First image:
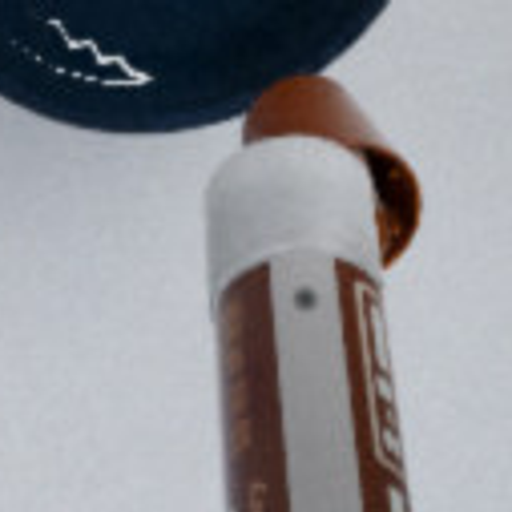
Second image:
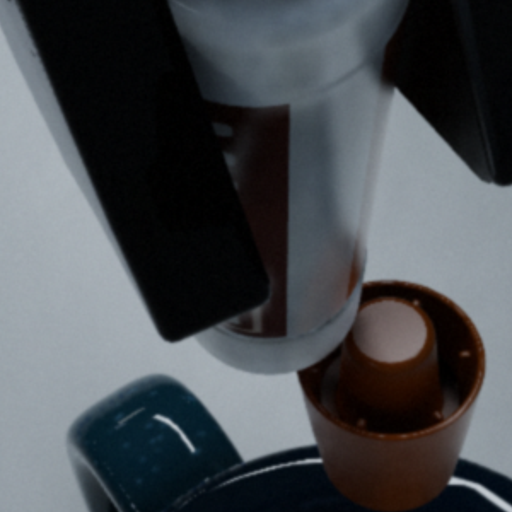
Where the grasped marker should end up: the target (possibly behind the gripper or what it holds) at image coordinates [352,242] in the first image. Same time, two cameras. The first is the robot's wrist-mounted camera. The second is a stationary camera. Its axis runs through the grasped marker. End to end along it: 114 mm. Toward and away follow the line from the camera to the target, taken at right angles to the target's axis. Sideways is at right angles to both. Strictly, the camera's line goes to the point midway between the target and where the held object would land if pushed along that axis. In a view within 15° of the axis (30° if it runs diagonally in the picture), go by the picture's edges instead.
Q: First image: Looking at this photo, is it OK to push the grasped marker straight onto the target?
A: No. Tilt the grasped marker's back end 12 degrees to the right and 12 degrees nearer to the camera, pivoting on its leading end. Move the grasped marker 4.5 mm to the right and 11.1 mm further from the camera. Then push it straight on.
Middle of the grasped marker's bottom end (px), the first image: (285, 197)
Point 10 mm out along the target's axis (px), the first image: (372, 287)
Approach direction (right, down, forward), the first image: [-0.05, -0.63, 0.78]
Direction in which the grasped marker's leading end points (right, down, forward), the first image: [0.04, -0.82, 0.57]
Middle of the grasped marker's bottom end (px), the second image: (267, 289)
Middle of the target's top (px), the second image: (389, 331)
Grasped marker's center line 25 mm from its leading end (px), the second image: (266, 223)
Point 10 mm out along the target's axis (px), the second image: (389, 280)
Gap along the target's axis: 3.8 mm
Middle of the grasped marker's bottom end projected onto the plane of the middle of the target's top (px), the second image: (269, 307)
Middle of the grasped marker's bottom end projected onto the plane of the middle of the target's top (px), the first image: (279, 181)
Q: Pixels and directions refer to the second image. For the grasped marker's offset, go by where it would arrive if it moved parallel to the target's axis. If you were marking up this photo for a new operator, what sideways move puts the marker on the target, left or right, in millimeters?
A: Right, 11.6 mm
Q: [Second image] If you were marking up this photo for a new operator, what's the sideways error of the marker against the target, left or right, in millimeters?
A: Left, 11.6 mm
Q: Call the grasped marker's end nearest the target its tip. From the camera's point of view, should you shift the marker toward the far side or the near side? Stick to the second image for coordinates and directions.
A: The near side
